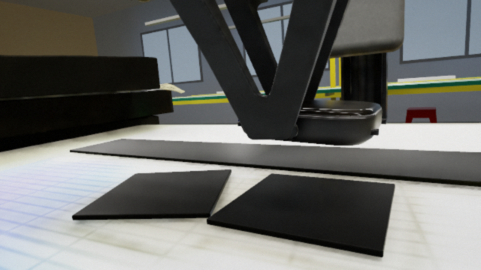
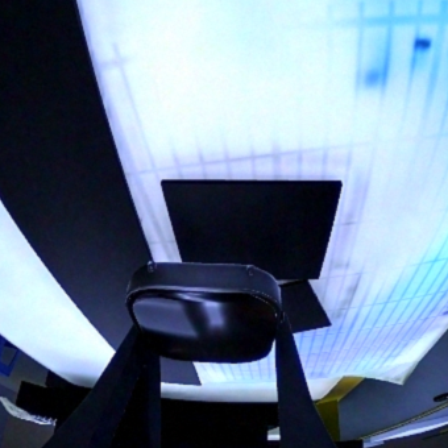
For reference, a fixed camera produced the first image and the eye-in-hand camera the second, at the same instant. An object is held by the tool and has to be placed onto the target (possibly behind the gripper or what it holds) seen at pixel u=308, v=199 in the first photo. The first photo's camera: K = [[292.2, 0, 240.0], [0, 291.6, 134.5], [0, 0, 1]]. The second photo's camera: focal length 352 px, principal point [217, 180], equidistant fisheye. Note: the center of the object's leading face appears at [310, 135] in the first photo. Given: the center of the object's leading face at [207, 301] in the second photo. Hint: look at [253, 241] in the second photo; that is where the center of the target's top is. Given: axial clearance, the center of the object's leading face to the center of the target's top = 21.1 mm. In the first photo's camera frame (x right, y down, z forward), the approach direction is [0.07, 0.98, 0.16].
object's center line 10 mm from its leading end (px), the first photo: [310, 110]
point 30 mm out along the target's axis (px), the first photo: [305, 117]
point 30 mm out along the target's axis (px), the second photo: [253, 325]
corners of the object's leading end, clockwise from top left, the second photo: [133, 255], [274, 260], [262, 332], [160, 327]
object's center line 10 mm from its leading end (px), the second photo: [204, 330]
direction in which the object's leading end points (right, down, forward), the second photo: [0.06, -0.65, 0.75]
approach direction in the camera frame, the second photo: [0.06, -0.69, 0.72]
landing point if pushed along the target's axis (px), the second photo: [212, 245]
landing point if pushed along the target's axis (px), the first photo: [312, 186]
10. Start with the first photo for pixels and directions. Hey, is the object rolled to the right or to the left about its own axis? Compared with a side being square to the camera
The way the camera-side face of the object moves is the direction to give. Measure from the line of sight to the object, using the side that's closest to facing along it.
left
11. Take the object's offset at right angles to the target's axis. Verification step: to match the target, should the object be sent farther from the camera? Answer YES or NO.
NO
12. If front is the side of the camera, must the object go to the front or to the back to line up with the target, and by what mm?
To the front, 14.1 mm.
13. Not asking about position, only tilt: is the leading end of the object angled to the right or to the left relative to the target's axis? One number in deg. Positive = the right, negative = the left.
-3
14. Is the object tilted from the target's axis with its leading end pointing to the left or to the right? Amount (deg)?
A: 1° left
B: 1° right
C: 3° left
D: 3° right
C
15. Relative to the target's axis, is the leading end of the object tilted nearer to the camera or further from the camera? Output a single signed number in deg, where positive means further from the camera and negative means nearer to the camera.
1
